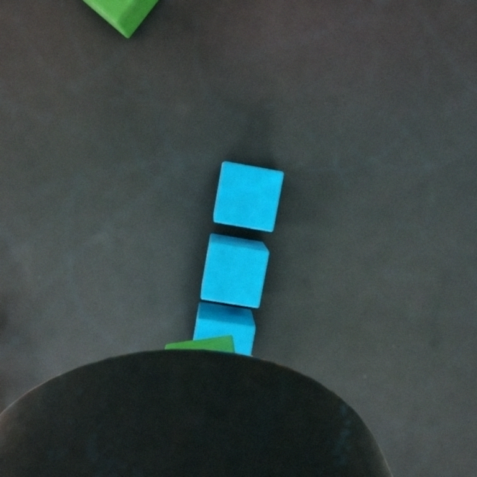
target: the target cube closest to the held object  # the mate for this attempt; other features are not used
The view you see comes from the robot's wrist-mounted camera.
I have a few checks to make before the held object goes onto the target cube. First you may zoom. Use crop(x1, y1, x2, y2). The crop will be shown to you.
crop(100, 290, 270, 460)
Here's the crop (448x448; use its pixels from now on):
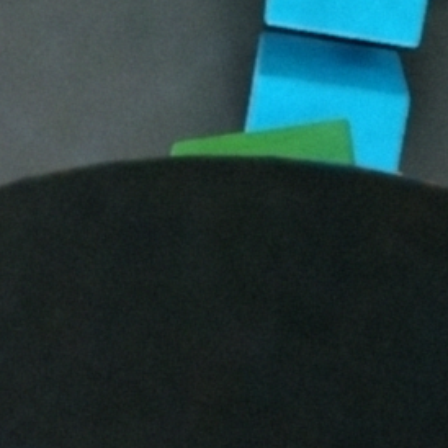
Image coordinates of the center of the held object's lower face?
(273, 212)
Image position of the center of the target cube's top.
(321, 157)
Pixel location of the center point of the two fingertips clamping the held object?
(273, 213)
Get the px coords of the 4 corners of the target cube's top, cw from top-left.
(256, 72), (411, 95), (385, 241), (232, 219)
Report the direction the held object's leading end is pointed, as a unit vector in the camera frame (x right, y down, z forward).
[-0.05, -0.13, 0.99]
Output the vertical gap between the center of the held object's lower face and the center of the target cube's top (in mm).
30.5 mm
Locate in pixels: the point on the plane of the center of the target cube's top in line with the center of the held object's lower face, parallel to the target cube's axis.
(276, 145)
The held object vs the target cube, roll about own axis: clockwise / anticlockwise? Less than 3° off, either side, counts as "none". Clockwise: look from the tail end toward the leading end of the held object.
Anticlockwise
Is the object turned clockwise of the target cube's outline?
No.
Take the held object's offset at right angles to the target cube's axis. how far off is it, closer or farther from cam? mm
closer, 2.6 mm
